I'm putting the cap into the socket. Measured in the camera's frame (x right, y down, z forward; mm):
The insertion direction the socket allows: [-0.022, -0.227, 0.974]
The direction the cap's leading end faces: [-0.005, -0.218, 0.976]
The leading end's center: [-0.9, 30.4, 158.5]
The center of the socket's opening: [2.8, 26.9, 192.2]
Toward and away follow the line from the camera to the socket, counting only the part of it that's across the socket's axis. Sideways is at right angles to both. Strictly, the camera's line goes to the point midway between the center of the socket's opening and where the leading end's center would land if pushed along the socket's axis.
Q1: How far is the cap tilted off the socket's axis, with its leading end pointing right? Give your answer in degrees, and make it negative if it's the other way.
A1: +1
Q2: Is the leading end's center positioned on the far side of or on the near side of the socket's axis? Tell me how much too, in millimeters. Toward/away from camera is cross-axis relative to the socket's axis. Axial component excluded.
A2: 4.6 mm to the near side
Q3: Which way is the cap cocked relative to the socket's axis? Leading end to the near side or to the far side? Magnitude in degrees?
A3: 1 deg to the far side
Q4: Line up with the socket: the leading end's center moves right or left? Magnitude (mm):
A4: 4.2 mm right
